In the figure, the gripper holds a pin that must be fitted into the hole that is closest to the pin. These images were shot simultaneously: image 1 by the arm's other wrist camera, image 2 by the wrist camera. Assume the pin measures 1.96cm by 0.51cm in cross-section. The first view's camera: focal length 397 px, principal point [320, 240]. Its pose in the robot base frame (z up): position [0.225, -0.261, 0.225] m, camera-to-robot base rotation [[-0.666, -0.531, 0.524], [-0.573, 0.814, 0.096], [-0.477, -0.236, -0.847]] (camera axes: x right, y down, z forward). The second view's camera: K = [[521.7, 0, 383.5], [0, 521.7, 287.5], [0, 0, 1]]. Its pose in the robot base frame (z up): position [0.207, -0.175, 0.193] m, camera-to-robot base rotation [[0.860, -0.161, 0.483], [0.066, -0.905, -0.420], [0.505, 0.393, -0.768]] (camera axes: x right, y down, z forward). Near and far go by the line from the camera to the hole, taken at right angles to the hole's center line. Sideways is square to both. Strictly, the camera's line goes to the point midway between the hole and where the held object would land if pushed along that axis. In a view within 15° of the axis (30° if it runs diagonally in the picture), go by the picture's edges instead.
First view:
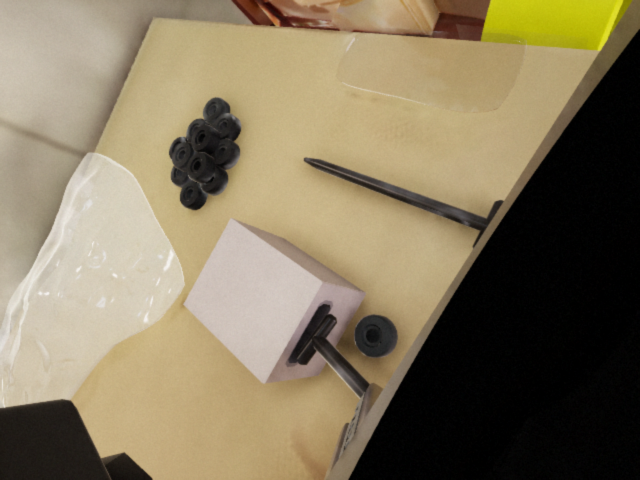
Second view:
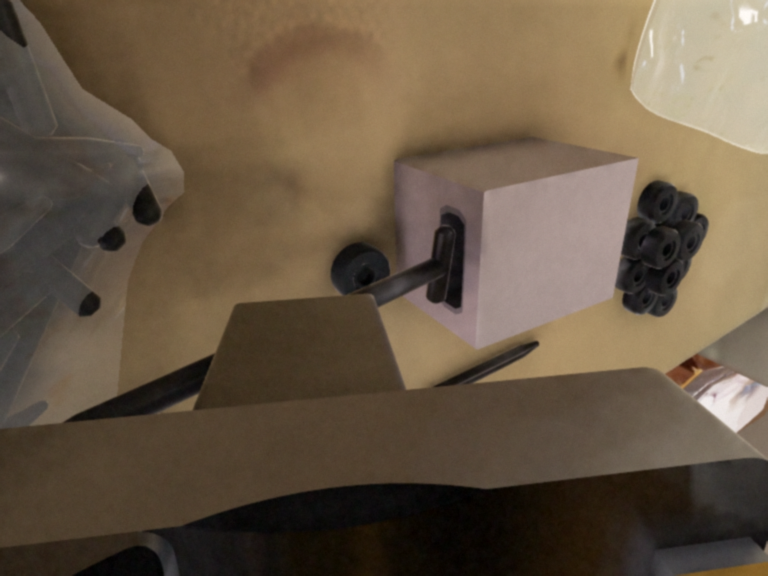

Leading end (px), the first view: [312, 335]
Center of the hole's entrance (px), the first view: [309, 333]
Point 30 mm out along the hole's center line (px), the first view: [379, 390]
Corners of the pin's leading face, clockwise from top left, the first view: [325, 310], [333, 314], [300, 360], [292, 357]
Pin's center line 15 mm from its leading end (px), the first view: [338, 362]
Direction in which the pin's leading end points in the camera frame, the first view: [-0.55, -0.40, 0.74]
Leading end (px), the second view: [446, 262]
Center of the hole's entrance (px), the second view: [451, 261]
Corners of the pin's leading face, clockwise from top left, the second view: [444, 221], [459, 227], [448, 301], [434, 294]
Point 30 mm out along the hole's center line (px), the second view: [336, 293]
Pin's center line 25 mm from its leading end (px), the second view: [371, 297]
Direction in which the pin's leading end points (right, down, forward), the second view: [0.70, -0.32, 0.65]
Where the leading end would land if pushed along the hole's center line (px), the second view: [450, 261]
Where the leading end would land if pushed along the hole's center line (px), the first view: [310, 333]

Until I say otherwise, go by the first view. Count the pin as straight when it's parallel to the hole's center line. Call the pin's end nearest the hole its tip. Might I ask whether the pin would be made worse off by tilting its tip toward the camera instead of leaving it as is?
No

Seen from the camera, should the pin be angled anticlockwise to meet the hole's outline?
Yes

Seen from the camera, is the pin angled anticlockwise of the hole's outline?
No

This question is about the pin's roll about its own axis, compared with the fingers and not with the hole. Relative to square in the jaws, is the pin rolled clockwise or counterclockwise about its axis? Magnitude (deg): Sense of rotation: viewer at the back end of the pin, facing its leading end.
Clockwise, 10°

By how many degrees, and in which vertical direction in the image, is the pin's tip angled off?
6° up

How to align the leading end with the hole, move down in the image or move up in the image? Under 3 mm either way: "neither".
neither
